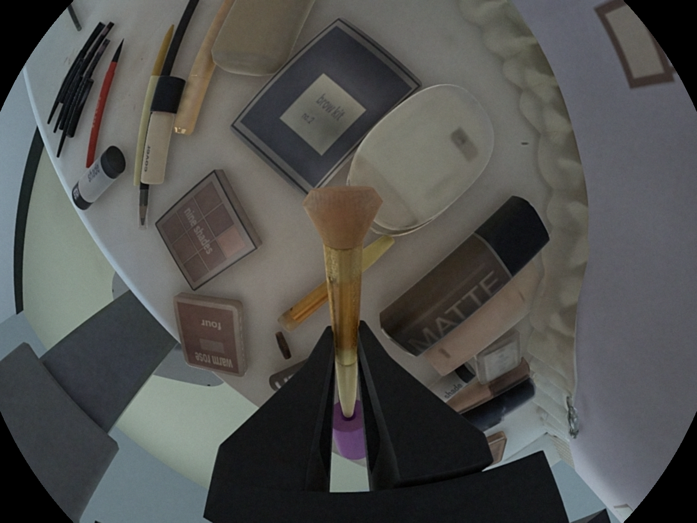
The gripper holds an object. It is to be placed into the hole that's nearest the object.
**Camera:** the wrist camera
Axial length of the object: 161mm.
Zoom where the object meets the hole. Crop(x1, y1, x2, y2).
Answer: crop(290, 360, 390, 460)
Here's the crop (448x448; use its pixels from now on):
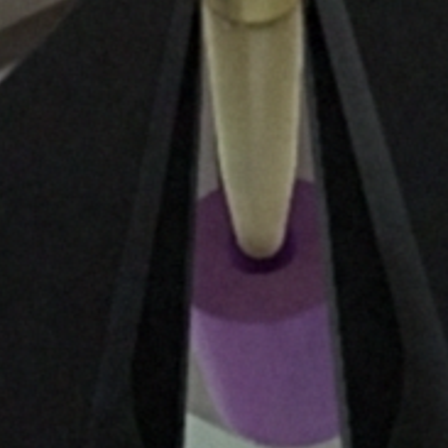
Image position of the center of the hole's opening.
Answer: (261, 245)
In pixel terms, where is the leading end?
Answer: (260, 239)
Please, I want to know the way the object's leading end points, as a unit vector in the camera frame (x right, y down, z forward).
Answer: [0.03, 0.80, 0.59]
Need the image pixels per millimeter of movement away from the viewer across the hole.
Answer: 4.6
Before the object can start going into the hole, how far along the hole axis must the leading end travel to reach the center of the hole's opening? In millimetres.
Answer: 1.8 mm
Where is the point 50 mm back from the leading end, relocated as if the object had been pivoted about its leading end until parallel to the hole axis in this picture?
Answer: (207, 18)
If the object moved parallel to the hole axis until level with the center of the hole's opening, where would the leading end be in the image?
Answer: (262, 246)
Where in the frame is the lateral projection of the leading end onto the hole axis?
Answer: (260, 239)
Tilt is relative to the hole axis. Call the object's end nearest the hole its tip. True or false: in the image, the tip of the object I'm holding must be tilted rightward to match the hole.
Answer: True
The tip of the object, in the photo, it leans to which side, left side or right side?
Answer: left
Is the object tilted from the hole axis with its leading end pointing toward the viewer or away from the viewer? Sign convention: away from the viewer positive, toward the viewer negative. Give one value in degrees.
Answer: +19
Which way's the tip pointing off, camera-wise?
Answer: Away from the camera.
